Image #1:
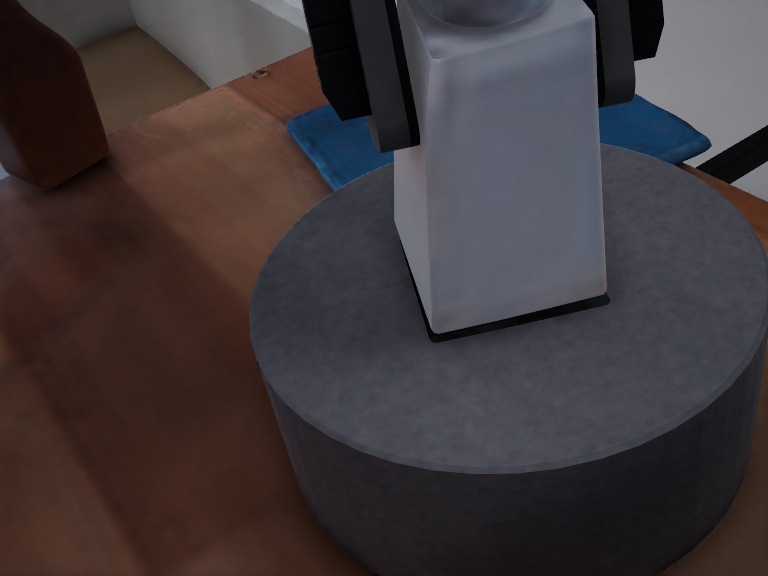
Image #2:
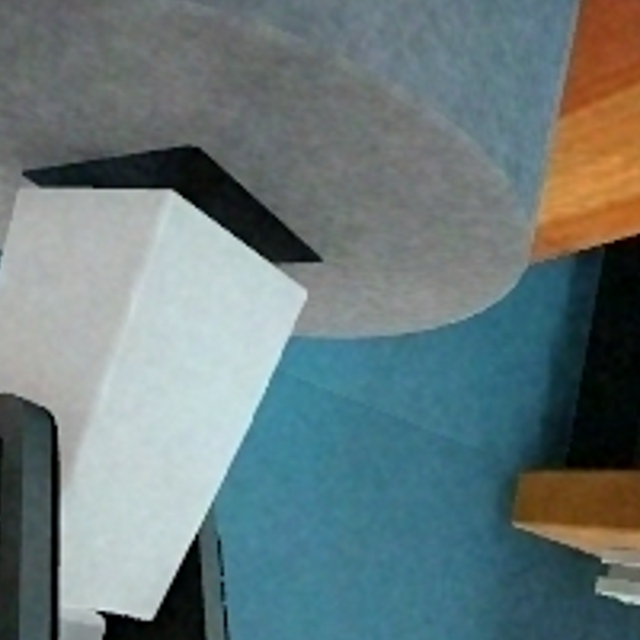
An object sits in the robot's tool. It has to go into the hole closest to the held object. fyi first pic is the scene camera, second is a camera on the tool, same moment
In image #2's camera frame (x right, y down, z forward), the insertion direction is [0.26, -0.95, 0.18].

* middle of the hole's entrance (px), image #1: (498,268)
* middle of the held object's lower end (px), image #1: (494,255)
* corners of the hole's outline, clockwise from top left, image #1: (399,238), (556,203), (612,303), (430,344)
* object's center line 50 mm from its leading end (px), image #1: (486,35)
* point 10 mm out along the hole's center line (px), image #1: (494,229)
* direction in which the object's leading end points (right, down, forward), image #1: [0.11, 0.69, 0.72]
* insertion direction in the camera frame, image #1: [0.15, 0.76, 0.63]
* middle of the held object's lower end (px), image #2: (164,237)
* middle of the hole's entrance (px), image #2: (173,217)
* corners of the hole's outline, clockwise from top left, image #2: (16,171), (195,144), (327,262), (157,268)
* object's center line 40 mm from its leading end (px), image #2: (76,483)
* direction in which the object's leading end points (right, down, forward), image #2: [0.33, -0.94, 0.08]
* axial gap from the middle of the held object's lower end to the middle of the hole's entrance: 4 mm
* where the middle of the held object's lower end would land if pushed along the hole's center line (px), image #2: (170,216)
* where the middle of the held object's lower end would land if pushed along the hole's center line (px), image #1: (496,269)

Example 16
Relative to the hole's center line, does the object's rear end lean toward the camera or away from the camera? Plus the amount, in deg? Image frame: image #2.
away, 6°

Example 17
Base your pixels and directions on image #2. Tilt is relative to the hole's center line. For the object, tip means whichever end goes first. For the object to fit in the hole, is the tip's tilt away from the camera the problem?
No

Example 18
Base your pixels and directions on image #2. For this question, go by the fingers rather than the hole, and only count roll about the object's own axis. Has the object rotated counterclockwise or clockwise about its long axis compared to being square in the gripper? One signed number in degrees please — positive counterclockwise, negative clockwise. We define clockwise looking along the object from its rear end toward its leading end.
2

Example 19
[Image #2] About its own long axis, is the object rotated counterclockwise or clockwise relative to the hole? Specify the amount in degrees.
counterclockwise, 2°

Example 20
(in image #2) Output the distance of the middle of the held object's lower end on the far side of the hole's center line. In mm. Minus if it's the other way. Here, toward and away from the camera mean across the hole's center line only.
0

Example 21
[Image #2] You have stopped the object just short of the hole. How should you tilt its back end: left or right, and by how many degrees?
Right, 4°

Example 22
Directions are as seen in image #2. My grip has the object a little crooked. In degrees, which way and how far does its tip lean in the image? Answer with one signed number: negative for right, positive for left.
-4°
